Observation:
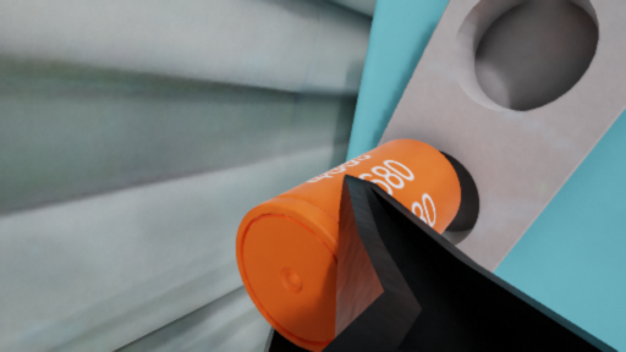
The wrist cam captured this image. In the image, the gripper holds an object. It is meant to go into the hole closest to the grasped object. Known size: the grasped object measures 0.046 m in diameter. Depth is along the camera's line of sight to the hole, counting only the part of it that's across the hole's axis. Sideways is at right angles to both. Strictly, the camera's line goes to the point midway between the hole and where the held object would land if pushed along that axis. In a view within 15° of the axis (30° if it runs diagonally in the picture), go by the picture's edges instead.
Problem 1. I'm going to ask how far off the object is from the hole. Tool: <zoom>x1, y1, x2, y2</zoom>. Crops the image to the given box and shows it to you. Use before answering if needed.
<zoom>160, 22, 490, 352</zoom>
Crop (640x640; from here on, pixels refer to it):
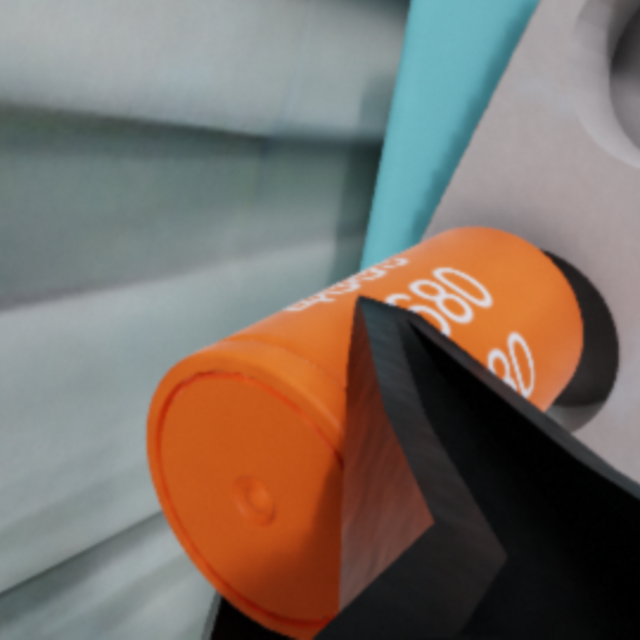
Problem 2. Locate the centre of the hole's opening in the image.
(512, 345)
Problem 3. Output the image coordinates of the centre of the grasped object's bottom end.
(482, 322)
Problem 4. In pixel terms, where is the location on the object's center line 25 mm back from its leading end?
(434, 359)
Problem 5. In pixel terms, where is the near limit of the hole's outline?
(606, 303)
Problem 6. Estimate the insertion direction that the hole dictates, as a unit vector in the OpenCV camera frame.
[0.62, -0.15, 0.77]
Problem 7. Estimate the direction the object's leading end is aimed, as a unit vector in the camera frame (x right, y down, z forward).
[0.60, -0.29, 0.75]
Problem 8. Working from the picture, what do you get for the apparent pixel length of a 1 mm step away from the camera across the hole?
4.0
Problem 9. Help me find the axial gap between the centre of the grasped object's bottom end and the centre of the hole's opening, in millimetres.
3.5
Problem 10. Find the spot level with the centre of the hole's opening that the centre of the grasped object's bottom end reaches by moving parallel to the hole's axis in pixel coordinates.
(488, 319)
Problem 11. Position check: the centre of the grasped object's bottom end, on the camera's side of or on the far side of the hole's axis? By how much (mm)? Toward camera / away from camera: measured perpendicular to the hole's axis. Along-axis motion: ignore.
2.4 mm to the far side
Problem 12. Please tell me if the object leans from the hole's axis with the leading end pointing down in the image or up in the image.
up
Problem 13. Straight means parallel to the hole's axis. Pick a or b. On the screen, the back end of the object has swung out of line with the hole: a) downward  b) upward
a
